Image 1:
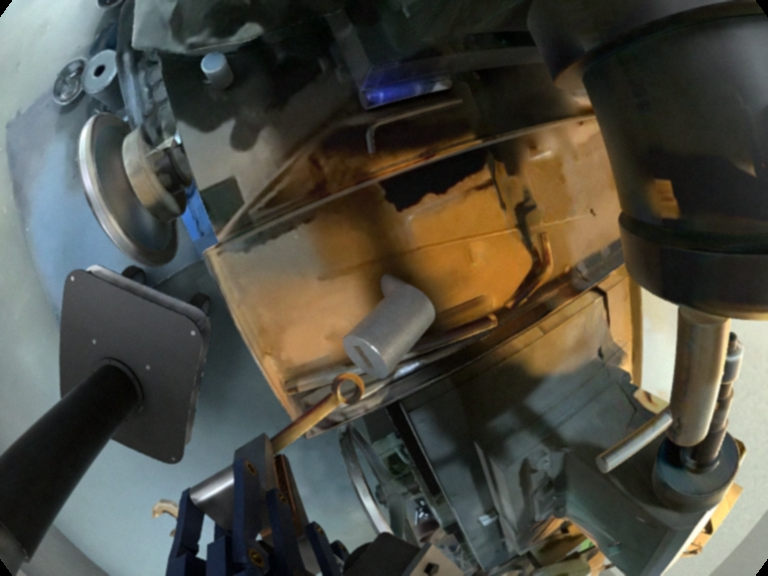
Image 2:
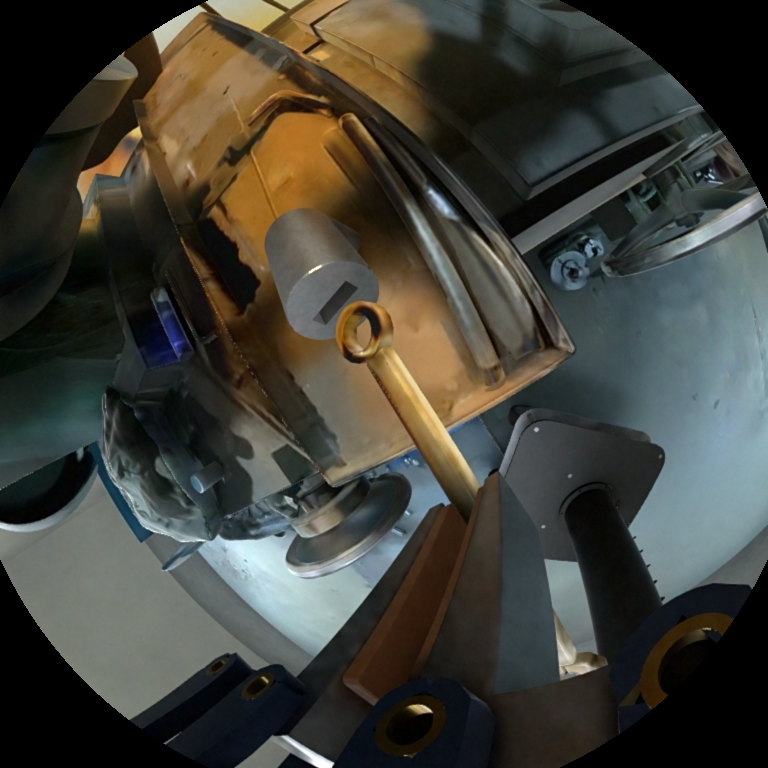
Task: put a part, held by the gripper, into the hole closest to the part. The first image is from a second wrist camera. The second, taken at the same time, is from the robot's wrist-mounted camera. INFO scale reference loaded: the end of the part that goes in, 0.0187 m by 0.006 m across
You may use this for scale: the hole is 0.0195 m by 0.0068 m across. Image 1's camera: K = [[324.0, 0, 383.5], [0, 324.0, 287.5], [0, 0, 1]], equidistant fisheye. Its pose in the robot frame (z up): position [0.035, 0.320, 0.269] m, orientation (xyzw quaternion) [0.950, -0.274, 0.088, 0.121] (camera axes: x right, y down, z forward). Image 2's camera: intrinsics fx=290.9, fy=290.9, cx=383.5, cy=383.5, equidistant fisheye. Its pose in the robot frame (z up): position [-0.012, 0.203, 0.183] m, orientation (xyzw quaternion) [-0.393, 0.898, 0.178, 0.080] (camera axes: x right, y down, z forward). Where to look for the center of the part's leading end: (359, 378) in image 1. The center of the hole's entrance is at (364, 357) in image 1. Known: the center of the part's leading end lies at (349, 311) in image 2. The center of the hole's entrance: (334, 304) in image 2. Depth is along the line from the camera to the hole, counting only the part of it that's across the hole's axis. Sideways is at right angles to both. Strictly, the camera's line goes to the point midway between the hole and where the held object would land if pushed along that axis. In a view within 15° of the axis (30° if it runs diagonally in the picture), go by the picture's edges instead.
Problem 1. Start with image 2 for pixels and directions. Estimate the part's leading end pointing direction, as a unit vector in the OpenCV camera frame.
[-0.50, -0.81, 0.31]
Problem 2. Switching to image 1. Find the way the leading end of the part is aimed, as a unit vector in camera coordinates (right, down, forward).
[0.72, -0.53, 0.44]
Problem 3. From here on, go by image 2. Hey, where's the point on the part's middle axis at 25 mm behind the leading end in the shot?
(389, 373)
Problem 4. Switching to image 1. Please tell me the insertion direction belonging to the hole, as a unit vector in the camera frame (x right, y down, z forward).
[0.59, -0.56, 0.58]
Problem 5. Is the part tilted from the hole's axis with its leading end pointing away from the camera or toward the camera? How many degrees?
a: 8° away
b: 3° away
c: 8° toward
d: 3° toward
c
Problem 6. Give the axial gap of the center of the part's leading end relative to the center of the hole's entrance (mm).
12.7
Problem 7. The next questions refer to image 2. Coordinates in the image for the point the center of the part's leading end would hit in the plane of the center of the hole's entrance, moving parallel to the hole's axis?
(336, 289)
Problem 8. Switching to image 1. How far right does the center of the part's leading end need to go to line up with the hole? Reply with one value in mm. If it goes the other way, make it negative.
-6.5
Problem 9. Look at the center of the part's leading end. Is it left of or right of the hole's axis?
Right
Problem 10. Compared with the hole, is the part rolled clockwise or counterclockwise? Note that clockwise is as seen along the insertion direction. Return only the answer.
Counterclockwise
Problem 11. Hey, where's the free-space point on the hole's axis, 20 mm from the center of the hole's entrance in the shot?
(343, 380)
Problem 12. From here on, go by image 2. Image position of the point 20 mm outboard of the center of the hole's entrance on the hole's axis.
(355, 341)
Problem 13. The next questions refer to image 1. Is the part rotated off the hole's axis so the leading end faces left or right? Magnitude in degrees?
7° right
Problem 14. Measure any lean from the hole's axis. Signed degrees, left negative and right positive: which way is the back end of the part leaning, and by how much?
-7°
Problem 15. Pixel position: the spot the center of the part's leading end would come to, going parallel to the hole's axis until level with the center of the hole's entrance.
(372, 364)
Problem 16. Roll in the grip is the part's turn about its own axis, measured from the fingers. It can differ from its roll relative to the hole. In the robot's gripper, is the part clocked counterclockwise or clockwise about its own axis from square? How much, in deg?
12° counterclockwise
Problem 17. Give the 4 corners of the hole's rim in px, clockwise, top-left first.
(353, 345), (359, 346), (375, 369), (369, 369)
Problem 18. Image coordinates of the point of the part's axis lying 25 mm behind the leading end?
(327, 404)
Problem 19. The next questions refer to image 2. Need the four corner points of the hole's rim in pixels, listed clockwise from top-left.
(345, 280), (358, 288), (325, 325), (312, 320)
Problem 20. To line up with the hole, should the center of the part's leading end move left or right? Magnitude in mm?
3.1 mm left
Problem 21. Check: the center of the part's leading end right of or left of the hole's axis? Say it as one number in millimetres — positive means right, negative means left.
3.1
